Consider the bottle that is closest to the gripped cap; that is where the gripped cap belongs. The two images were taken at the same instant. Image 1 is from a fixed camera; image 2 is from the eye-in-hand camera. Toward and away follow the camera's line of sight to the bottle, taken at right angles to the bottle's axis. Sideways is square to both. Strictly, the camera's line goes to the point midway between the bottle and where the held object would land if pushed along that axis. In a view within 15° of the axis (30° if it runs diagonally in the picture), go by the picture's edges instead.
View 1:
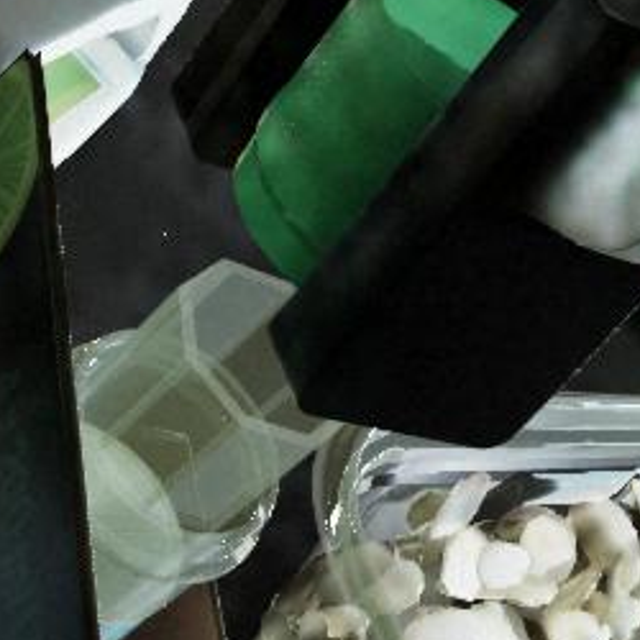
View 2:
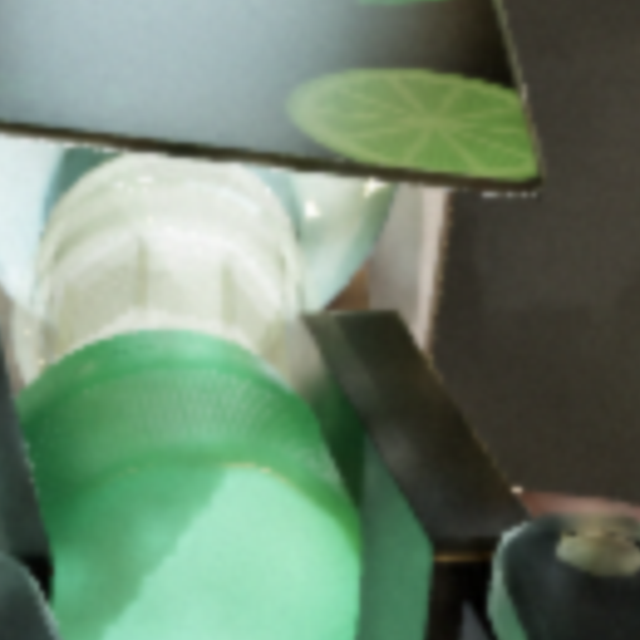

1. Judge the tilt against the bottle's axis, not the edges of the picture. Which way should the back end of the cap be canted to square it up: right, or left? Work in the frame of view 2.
It should be canted left.
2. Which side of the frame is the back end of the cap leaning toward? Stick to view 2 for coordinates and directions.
Right
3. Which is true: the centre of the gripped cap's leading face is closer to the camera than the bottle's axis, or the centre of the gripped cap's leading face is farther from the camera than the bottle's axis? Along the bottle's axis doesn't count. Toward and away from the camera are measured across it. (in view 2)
Closer
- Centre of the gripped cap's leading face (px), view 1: (358, 243)
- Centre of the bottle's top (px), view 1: (267, 351)
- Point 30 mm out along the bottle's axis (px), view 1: (488, 152)
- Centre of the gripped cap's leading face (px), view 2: (152, 485)
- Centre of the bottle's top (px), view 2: (163, 423)
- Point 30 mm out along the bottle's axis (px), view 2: (154, 615)
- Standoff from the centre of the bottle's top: 17.0 mm
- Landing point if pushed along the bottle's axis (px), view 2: (156, 386)
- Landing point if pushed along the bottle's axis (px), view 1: (241, 352)
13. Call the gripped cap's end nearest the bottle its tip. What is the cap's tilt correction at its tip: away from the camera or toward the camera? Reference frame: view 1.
The tip needs 5° away from the camera.
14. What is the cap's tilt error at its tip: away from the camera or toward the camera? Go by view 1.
The tip is off by 5° toward the camera.
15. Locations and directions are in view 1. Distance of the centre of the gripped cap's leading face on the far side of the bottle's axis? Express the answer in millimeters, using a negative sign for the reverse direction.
-2.9
